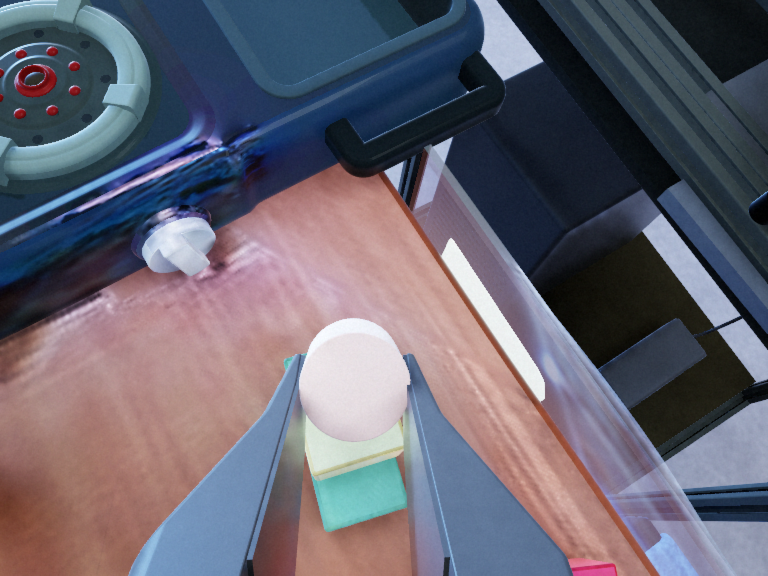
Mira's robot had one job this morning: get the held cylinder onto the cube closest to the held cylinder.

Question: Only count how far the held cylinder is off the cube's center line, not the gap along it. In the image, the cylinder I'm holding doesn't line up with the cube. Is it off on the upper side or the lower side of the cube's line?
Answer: upper

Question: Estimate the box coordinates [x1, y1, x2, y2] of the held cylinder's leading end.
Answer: [305, 318, 400, 411]

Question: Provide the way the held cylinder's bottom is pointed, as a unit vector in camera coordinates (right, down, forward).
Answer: [-0.07, -0.07, 1.00]

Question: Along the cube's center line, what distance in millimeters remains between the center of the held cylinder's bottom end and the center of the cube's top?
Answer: Hard to tell when looking along the axis: roughly 0 to 15 mm. A look from the side would help.

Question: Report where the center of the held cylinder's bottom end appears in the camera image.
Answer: [353, 365]

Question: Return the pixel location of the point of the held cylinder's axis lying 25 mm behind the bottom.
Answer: [354, 383]

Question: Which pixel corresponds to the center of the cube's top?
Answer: [348, 416]

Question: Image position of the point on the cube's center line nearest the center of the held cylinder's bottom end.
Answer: [349, 410]

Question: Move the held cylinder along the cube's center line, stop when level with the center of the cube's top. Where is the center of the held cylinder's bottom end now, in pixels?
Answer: [352, 372]

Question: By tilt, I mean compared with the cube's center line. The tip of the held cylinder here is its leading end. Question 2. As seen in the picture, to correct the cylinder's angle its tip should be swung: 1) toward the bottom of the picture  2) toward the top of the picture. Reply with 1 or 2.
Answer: 1

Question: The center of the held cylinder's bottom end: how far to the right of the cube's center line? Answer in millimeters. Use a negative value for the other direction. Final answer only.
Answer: 1.0

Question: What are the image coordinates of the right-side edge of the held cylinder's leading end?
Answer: [400, 365]
